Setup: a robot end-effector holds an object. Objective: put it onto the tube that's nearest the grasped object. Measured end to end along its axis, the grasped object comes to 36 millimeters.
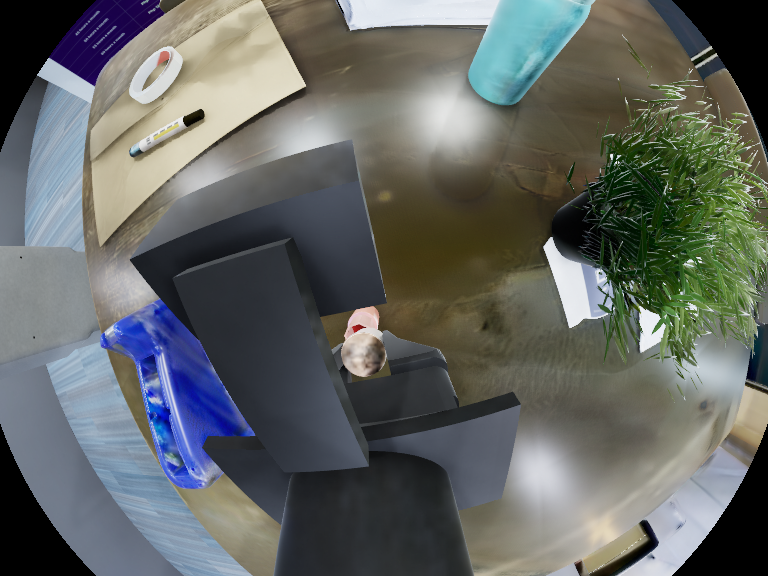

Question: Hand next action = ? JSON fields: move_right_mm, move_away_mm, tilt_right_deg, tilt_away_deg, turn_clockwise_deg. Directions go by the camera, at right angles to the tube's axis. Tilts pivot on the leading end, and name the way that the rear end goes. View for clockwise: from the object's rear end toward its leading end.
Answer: {"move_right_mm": -9.1, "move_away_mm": -2.7, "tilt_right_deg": 4, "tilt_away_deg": 8, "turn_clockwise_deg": 0}
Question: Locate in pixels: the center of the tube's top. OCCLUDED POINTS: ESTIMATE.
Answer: (358, 336)
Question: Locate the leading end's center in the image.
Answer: (369, 346)
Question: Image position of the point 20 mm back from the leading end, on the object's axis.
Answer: (366, 350)
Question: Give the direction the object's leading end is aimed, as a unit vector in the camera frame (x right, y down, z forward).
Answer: [0.05, 0.07, 1.00]
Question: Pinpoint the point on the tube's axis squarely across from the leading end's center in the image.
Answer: (357, 338)
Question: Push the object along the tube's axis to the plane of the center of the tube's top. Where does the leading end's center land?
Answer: (369, 343)
